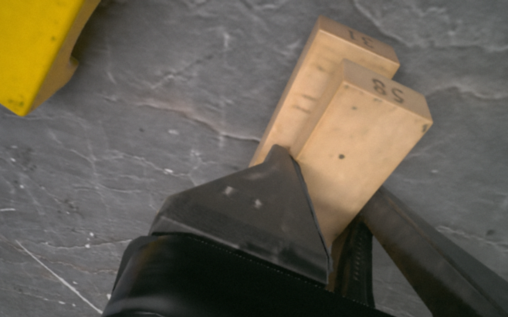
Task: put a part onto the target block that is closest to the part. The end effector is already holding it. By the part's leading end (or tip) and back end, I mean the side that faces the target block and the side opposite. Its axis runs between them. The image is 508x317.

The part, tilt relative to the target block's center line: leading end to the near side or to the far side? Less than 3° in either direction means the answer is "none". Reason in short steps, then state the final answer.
If it were straight, the part would be seen about 36° from end-on
It's seen about 38° from end-on
Its back end leans 38 - 36 = 2° to the far side, so its leading end points to the near side
=> none
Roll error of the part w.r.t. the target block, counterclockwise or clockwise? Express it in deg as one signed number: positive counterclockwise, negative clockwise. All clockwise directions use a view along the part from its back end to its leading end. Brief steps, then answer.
Across its leading end, its midline runs from (282, 161) to (350, 189)
Matched to the target block, that would run from (282, 161) to (351, 189)
So it's rolled about 1° clockwise
=> -1
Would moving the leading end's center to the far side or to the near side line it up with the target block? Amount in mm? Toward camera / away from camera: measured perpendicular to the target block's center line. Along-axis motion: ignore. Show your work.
Leading end at (317, 175), target block at (301, 152)
Gap along the axis ≈ 6.3 mm
Pushed straight on, it lands at (317, 164)
Its miss has a component of 11.5 px to the far side
Scale that way ≈ 2.53 px/mm
Offset = 11.5 / 2.53 = 4.5 mm
=> near side, 4.5 mm
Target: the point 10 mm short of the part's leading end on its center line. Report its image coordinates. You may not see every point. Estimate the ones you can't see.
(315, 196)
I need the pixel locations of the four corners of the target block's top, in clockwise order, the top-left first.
(318, 26), (403, 64), (289, 238), (228, 215)
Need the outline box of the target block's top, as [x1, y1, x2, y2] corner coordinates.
[228, 26, 403, 238]
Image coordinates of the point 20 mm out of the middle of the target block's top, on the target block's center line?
(298, 190)
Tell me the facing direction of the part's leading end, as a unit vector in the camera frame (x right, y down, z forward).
[0.16, -0.63, 0.76]
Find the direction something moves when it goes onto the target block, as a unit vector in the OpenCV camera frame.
[0.15, -0.61, 0.78]
